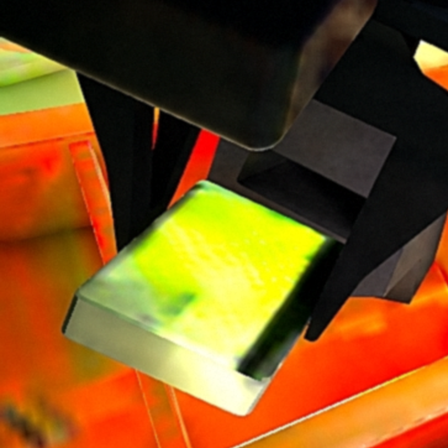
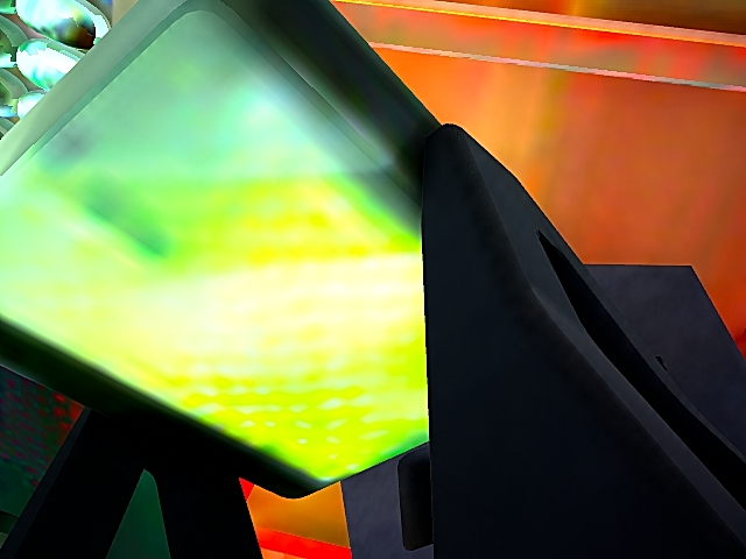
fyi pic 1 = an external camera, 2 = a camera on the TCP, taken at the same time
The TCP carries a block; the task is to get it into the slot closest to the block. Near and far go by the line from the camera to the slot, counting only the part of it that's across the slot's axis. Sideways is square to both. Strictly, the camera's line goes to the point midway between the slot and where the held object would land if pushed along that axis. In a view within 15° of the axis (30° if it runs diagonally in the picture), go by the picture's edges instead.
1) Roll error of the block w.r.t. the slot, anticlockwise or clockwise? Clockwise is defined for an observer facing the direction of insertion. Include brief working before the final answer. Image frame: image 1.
Across its leading end, its midline runs from (191, 194) to (344, 264)
Matched to the slot, that would run from (191, 196) to (345, 262)
So it's rolled about 2° clockwise
Final answer: clockwise

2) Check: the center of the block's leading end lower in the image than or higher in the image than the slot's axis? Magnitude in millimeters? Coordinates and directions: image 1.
3.8 mm lower

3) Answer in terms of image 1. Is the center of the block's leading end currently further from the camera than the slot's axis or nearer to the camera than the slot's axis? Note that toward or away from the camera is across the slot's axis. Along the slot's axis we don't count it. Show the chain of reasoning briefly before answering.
Image 1: leading end at (268, 229), slot at (308, 194)
Image 2: leading end at (428, 394), slot at (529, 456)
Let g be the gap along the axis, d the offset away from image 1's camera, and s the offset downward in image 1
s ≈ 3.8 mm
In image 1 it looks 16.6 mm out along the axis: 0.5 g + 0.87 d - 0.01 s = 16.6
In image 2 it looks 2.0 mm across the axis (down is positive): -0.94 d + 0.34 s = 2.0
Solving: g = 34.6 mm, d = -0.8 mm
Final answer: nearer
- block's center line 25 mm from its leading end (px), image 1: (232, 271)
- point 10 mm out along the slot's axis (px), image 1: (296, 201)
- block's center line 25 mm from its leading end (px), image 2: (315, 312)
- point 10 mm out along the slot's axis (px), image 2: (510, 441)
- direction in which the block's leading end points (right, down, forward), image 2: [0.63, 0.52, 0.58]
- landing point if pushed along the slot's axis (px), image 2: (509, 454)
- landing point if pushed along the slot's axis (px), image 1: (315, 202)

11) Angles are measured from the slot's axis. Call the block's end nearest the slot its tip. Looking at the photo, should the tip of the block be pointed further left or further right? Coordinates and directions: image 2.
It should be pointed further left.
